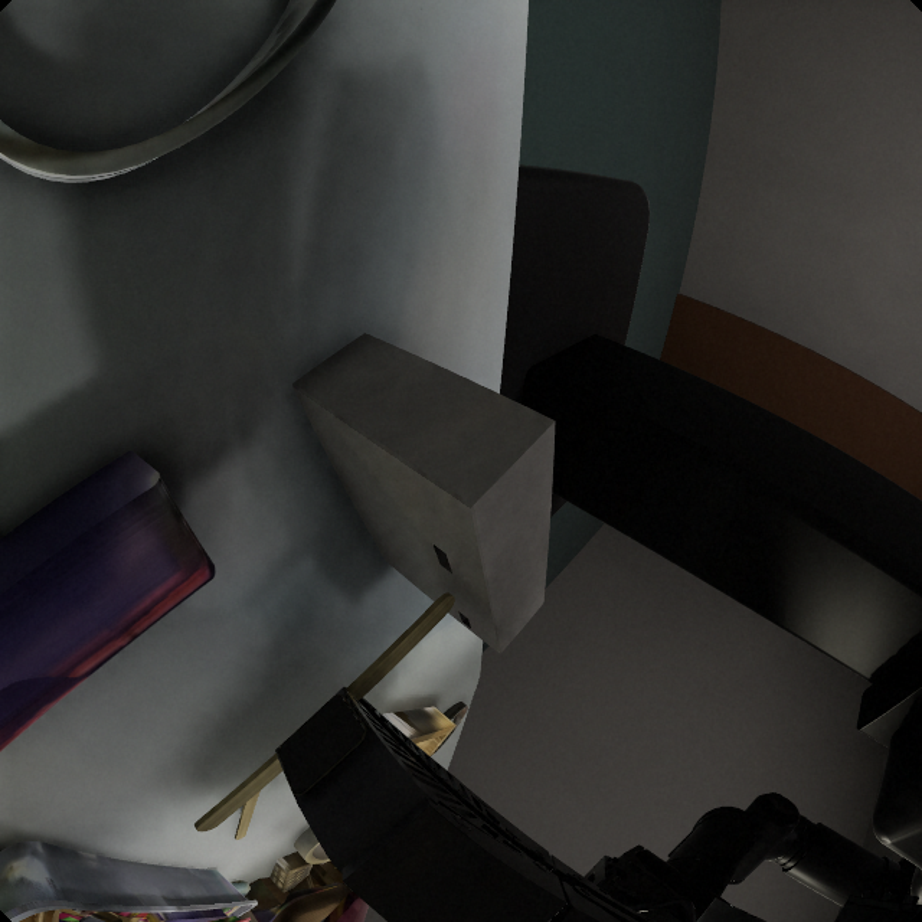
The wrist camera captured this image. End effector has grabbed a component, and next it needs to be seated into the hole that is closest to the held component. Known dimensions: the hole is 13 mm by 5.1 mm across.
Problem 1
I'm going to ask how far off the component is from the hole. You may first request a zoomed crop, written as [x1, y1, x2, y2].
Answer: [360, 510, 560, 710]
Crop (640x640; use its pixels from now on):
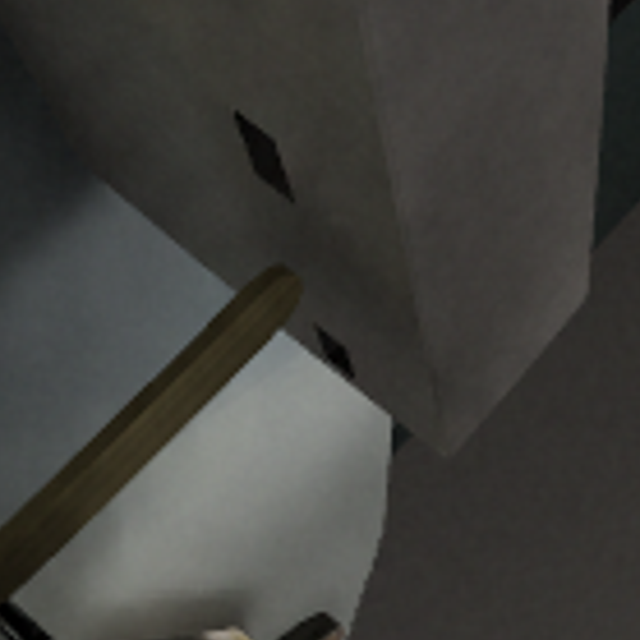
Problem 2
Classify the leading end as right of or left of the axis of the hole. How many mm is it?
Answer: Right, 9.4 mm
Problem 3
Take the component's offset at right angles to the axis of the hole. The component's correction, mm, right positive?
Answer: -9.4 mm
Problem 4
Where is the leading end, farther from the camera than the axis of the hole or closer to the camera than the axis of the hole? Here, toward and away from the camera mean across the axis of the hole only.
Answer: Farther
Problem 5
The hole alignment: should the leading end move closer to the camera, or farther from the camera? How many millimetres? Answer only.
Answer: Closer, 7.0 mm
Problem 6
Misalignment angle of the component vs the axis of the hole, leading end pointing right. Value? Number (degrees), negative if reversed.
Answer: 0
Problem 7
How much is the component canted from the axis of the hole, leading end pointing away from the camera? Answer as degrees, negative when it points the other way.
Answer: 0
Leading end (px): (295, 275)
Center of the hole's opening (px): (264, 158)
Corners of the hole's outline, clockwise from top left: (230, 106), (273, 139), (296, 205), (256, 175)
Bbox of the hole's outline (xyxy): [230, 106, 296, 205]
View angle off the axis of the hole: 76 degrees
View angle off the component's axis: 79 degrees
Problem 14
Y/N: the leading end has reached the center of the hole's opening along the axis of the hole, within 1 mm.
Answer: No
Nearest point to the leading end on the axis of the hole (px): (230, 192)
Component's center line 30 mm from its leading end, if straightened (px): (67, 508)
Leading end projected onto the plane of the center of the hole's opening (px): (327, 241)
